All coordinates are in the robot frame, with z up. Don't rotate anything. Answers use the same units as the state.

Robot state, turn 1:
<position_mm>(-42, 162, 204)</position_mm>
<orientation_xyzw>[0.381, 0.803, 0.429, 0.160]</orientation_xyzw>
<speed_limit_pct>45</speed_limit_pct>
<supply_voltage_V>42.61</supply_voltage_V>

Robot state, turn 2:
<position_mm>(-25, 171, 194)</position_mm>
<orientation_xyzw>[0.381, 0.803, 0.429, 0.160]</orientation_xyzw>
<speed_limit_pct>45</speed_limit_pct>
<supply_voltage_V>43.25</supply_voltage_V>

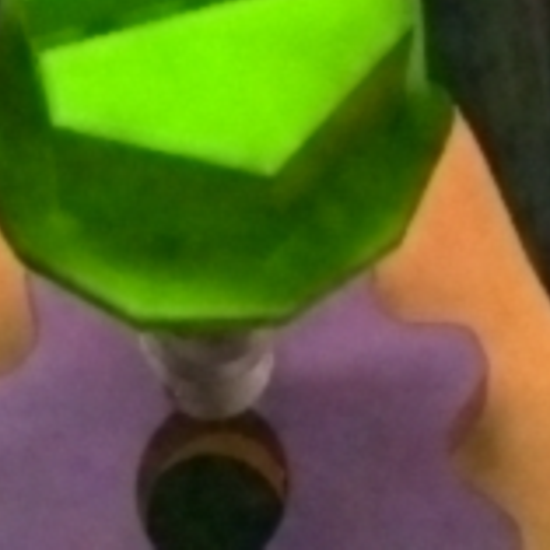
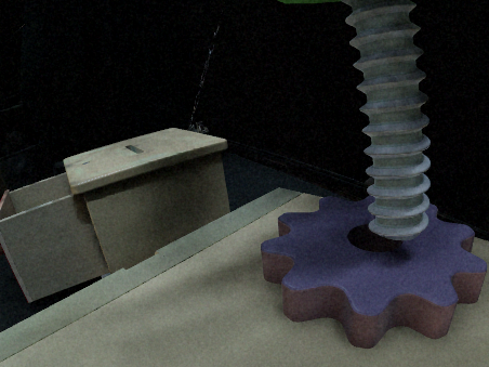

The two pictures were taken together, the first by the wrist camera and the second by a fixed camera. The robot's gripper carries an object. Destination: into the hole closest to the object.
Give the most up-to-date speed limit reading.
45%
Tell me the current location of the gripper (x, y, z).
(-25, 171, 194)
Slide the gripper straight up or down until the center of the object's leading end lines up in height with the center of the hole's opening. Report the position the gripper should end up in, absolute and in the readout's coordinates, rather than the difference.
(-25, 171, 188)
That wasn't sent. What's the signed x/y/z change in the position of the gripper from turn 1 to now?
(17, 9, -10)
